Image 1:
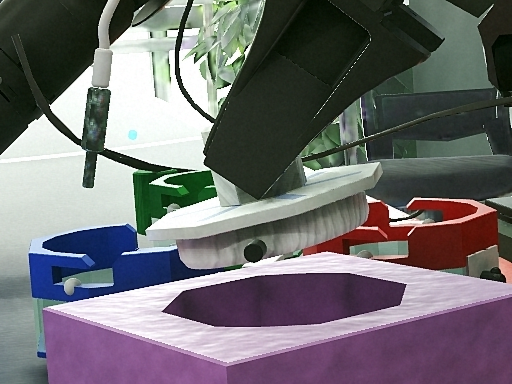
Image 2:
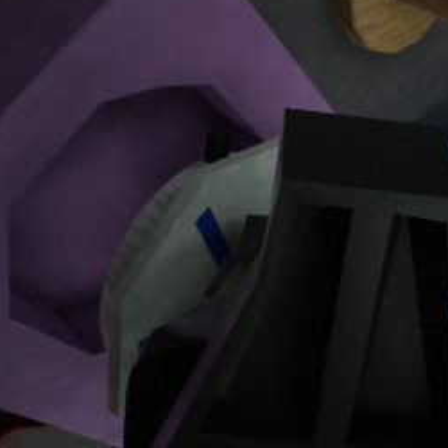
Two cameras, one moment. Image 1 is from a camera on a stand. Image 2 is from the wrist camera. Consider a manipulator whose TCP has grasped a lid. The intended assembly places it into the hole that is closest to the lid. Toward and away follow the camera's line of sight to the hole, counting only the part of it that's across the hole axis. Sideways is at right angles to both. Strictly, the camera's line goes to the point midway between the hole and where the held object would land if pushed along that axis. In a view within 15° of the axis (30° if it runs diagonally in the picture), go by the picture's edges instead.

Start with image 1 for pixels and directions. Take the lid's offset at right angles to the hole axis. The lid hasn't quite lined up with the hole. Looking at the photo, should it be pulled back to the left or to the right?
It should be pulled back to the right.
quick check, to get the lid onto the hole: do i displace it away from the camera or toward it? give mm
toward the camera, 3 mm
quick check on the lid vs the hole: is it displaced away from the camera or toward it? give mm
away from the camera, 3 mm
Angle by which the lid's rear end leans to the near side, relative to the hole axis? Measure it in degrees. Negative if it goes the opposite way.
-1
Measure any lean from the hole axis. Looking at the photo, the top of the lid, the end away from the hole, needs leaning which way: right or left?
right
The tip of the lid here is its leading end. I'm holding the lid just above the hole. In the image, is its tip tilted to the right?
Yes
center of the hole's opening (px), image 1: x=286, y=297
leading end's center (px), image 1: x=276, y=241
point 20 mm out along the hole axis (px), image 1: x=282, y=238
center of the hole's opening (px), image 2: x=150, y=222
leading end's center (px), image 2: x=194, y=262
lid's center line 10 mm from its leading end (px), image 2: x=222, y=279
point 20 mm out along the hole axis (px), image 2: x=191, y=259
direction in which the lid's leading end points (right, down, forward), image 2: [-0.80, -0.34, 0.49]
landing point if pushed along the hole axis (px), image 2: x=157, y=229
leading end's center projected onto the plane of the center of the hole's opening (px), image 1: x=280, y=296
